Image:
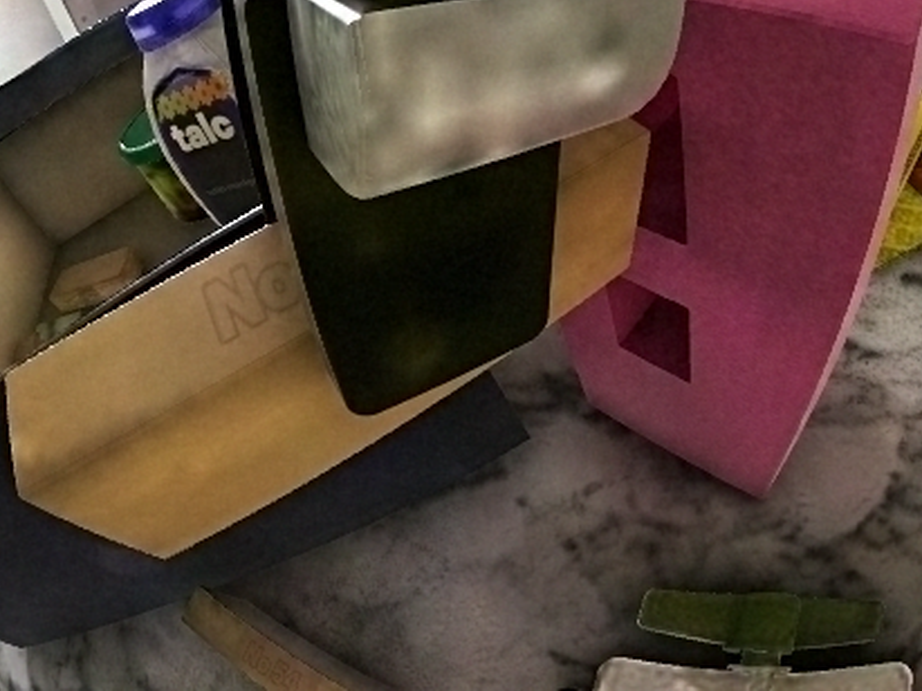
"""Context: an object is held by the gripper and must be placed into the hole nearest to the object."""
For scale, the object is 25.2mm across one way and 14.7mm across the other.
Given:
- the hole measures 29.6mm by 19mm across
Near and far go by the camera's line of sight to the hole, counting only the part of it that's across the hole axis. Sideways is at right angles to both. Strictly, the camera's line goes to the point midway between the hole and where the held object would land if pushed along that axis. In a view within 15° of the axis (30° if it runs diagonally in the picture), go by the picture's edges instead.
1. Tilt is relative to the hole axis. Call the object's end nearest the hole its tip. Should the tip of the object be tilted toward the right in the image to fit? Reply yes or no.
no

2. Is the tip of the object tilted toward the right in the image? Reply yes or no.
yes

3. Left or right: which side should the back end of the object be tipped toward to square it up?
Right

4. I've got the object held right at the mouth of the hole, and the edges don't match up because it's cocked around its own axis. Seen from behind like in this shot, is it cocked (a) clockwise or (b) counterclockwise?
a

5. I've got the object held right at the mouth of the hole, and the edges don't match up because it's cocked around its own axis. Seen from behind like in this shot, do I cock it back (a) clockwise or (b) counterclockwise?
b

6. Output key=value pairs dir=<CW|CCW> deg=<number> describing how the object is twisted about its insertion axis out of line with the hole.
dir=CW deg=10

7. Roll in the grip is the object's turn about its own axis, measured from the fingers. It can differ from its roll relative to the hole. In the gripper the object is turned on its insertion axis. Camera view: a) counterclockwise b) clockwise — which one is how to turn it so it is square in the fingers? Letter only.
a

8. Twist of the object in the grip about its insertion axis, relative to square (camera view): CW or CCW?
CW
